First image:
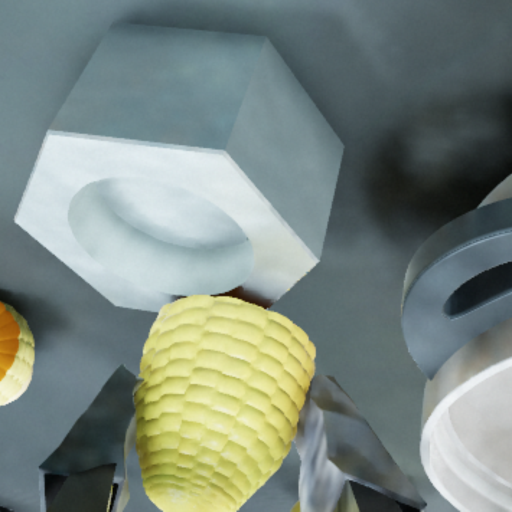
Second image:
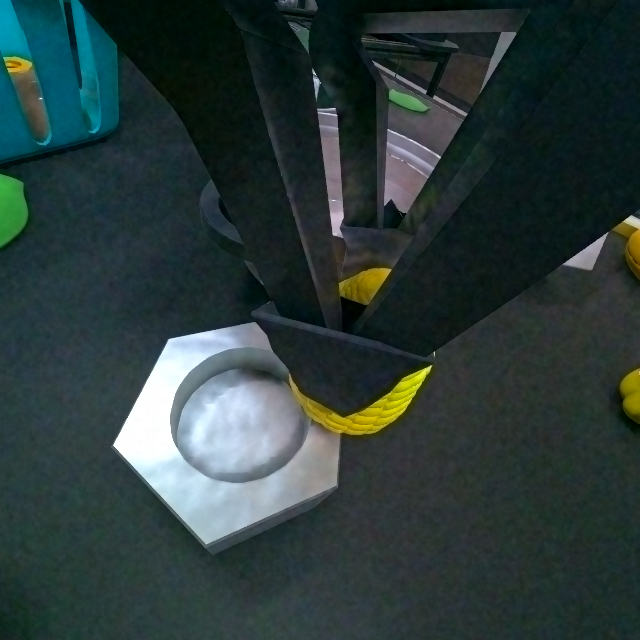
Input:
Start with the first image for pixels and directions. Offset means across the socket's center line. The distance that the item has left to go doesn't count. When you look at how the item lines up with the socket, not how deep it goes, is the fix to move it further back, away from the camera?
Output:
No

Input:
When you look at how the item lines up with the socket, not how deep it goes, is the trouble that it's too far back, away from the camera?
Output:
Yes

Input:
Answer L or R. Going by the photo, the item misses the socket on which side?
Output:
R

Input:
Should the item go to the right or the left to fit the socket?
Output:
It should go to the left.

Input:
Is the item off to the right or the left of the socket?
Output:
It's off to the right.
